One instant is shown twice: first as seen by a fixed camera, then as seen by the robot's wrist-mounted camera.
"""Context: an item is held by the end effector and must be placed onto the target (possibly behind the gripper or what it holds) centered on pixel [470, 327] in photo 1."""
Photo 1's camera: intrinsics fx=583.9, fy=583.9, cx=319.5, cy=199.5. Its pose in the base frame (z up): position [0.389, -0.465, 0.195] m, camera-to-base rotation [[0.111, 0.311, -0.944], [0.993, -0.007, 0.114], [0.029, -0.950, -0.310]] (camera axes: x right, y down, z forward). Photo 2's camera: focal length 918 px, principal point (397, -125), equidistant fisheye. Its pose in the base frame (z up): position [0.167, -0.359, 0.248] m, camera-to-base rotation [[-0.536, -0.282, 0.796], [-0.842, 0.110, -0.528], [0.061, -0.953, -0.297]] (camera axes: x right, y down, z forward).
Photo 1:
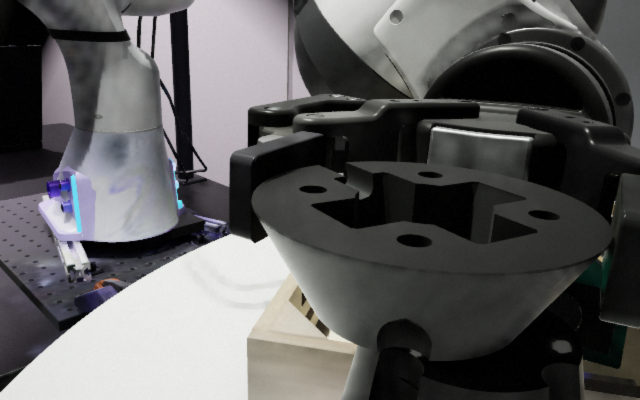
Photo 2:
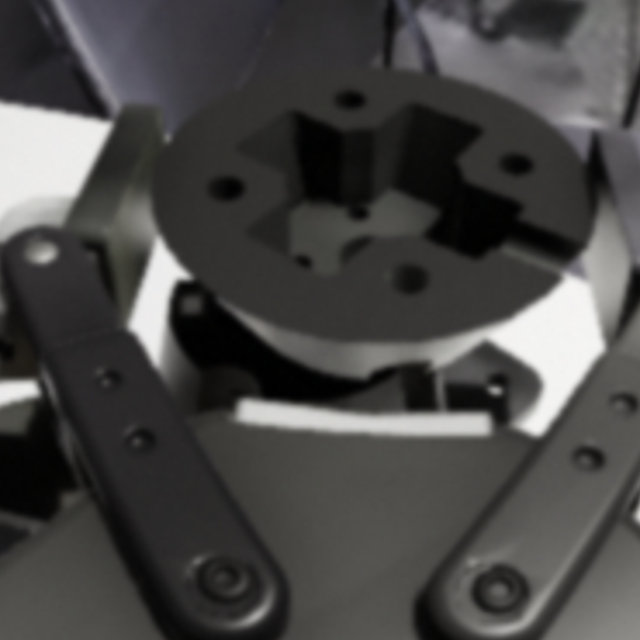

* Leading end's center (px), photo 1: (413, 304)
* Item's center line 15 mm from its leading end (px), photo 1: (419, 243)
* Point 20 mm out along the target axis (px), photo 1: (480, 246)
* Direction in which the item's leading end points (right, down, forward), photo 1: [-0.05, 0.95, 0.29]
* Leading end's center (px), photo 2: (369, 283)
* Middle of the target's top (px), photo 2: (297, 305)
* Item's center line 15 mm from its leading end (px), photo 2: (372, 221)
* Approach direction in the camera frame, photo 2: [-0.06, 0.95, 0.30]
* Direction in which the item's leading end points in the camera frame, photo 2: [-0.05, 0.95, 0.32]
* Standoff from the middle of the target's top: 4.1 mm
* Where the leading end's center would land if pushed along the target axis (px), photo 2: (368, 298)
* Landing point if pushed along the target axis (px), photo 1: (411, 319)

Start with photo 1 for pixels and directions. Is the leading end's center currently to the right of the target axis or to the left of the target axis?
Left

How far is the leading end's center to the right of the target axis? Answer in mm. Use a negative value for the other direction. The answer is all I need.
-13.1

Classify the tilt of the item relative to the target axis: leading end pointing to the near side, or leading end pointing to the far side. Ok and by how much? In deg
1 degree to the near side

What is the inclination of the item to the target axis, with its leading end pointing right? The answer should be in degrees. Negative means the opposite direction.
-1
